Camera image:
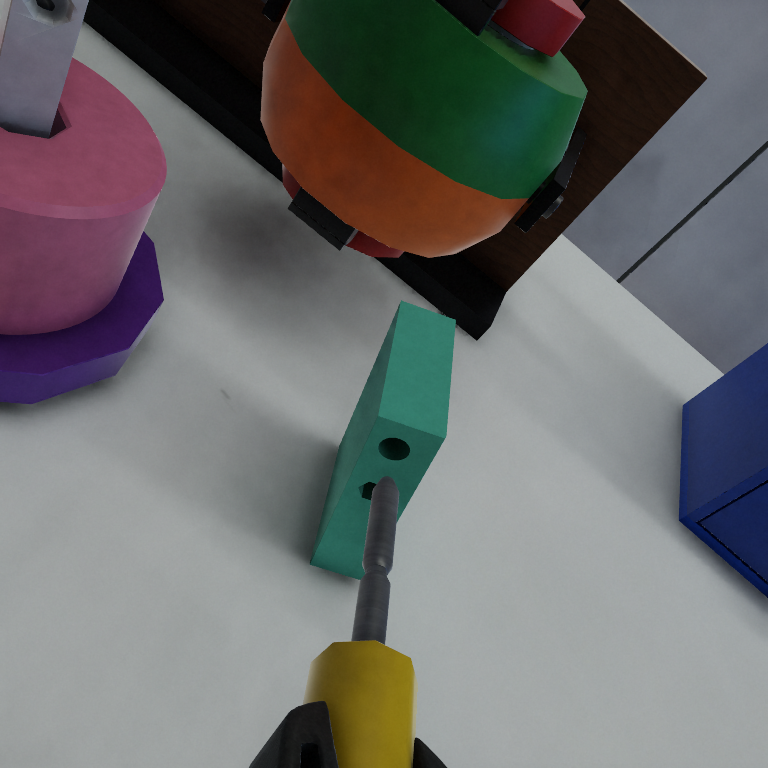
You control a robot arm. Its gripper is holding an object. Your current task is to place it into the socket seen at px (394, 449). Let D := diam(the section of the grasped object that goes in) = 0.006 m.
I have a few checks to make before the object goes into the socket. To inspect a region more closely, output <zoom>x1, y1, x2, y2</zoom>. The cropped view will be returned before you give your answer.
<zoom>190, 330, 510, 650</zoom>
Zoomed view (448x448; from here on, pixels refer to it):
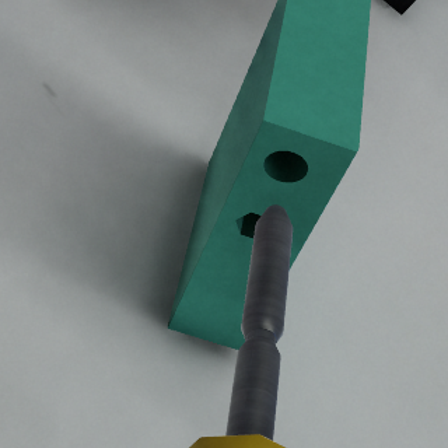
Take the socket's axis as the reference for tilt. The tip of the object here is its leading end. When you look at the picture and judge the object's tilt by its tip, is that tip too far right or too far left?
The tip is too far left.
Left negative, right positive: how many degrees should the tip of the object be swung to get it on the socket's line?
2°
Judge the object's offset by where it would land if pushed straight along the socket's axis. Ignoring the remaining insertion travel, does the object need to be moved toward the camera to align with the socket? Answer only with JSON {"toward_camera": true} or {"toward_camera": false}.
{"toward_camera": false}
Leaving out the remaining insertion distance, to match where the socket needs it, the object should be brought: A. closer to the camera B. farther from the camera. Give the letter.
B
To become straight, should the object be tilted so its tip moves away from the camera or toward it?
It should be tilted so its tip moves toward the camera.
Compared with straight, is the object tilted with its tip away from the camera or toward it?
It's tilted with its tip away from the camera.
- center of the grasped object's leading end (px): (276, 211)
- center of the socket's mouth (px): (285, 166)
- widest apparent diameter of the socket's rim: 45 px
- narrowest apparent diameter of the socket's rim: 31 px
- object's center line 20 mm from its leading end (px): (265, 304)
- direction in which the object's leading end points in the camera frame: [0.08, -0.55, 0.83]
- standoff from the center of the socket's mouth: 17 mm
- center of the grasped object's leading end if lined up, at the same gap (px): (274, 238)
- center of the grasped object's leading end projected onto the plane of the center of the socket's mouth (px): (287, 140)
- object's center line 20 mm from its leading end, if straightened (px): (259, 313)
